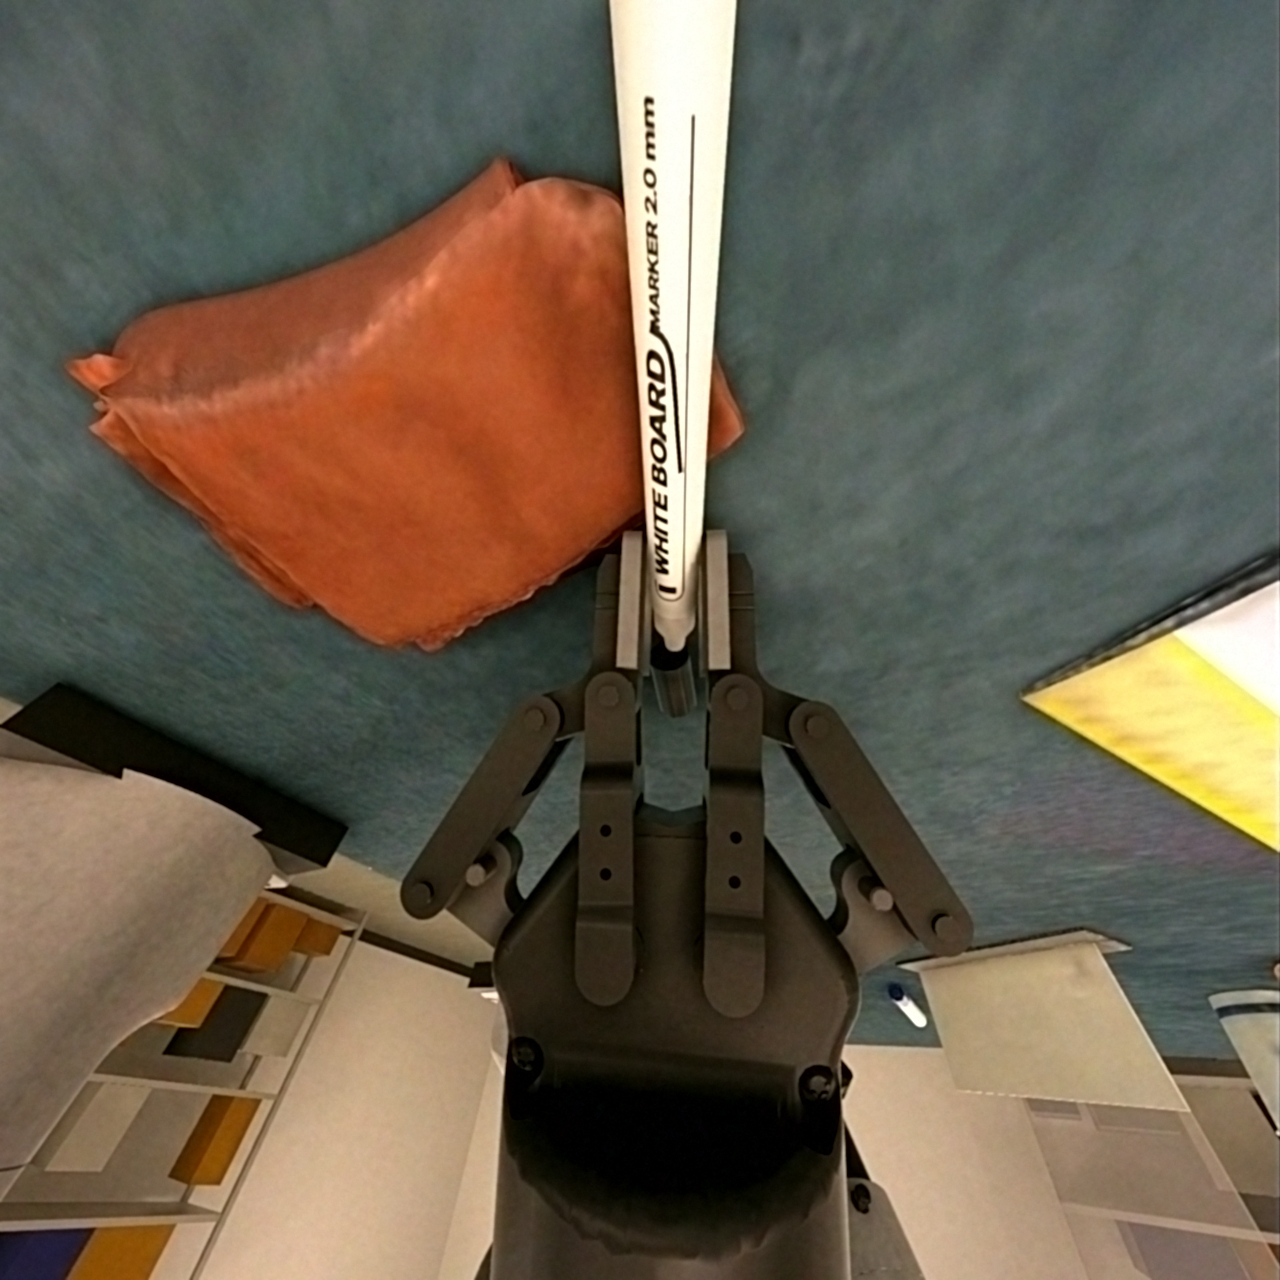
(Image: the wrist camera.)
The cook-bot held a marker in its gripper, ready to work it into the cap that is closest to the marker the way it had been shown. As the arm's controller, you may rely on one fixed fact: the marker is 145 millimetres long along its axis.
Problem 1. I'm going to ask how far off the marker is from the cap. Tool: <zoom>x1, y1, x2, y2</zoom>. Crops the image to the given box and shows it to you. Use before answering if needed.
<zoom>620, 590, 760, 730</zoom>
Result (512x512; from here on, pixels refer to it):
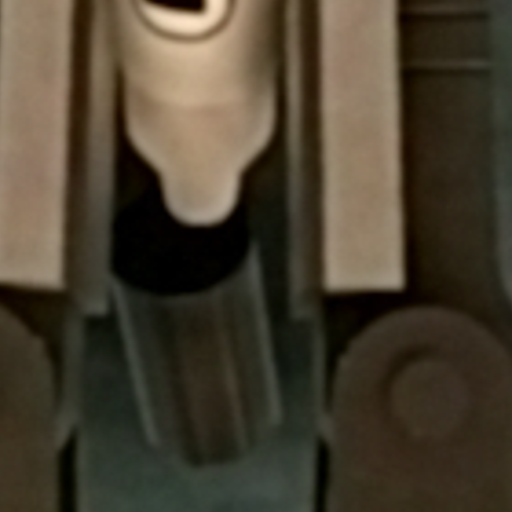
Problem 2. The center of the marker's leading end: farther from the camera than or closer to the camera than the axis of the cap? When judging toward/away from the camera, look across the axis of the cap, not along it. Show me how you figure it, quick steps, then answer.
Leading end at [200, 236], cap at [177, 238]
Gap along the axis ≈ 3.5 mm
Pushed straight in, it lands at [204, 258]
Its miss has a component of 24.5 px closer to the camera
Scale that way ≈ 7.96 px/mm
Offset = 24.5 / 7.96 = 3.1 mm
=> Closer
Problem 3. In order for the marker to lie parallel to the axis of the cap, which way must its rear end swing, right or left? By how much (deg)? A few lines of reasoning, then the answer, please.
Leading end at [200, 236]
30 mm back along its center line: [199, 11]
If it were straight, that would be at [159, 9]
The difference has a component of 38.6 px right
At about 12.21 px/mm, that's 38.6 / 12.21 = 3.2 mm
Its rear end leans asin(3.2 / 30) = 6° that way, so its leading end points left
=> Left, 6°
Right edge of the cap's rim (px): [243, 226]
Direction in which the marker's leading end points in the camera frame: [0.06, 0.64, 0.77]
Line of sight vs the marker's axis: 38°
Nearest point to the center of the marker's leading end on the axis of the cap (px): [173, 216]
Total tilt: 6°
